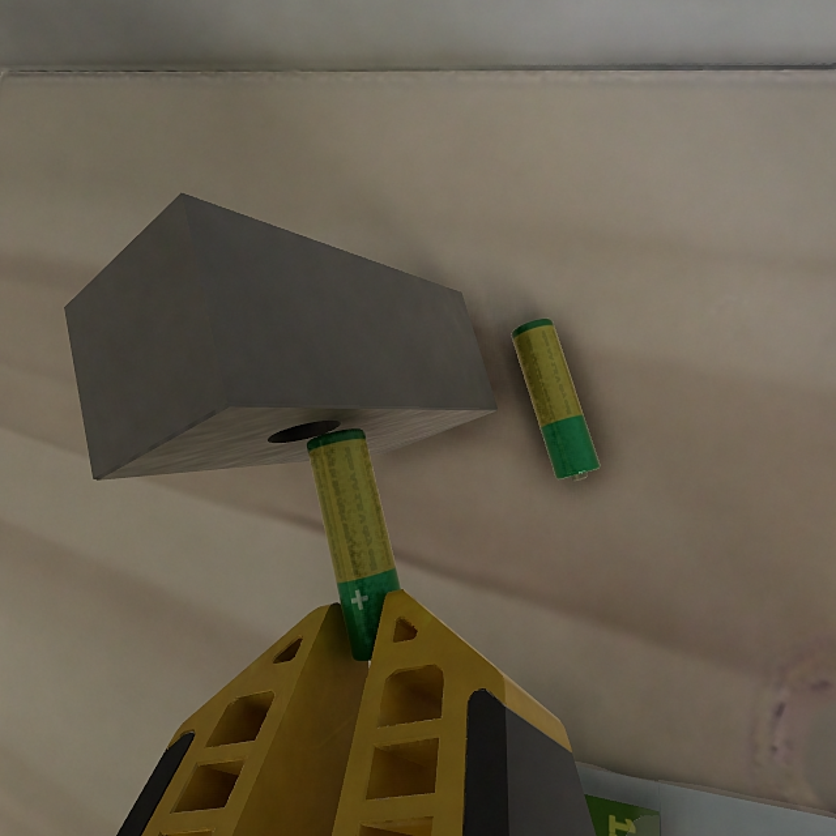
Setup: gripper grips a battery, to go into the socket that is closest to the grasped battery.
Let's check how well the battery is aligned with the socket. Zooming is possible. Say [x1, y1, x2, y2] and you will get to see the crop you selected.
[180, 320, 480, 620]
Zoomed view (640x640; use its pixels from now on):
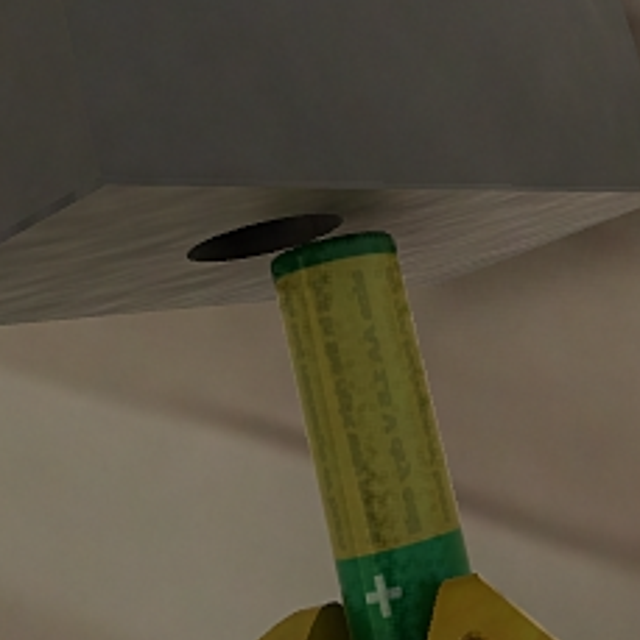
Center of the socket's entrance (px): (266, 238)
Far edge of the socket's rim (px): (271, 253)
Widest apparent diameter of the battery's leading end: 127 px
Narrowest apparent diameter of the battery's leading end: 21 px
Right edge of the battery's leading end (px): (391, 228)
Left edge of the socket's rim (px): (187, 257)
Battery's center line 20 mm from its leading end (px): (371, 424)
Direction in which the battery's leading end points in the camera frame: [-0.24, -0.96, 0.16]
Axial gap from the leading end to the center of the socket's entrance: 2 mm
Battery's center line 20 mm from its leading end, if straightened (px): (375, 423)
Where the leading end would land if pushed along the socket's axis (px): (325, 224)
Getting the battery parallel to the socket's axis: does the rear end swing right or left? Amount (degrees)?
1° right
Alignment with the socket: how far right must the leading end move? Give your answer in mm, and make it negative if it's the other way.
-6
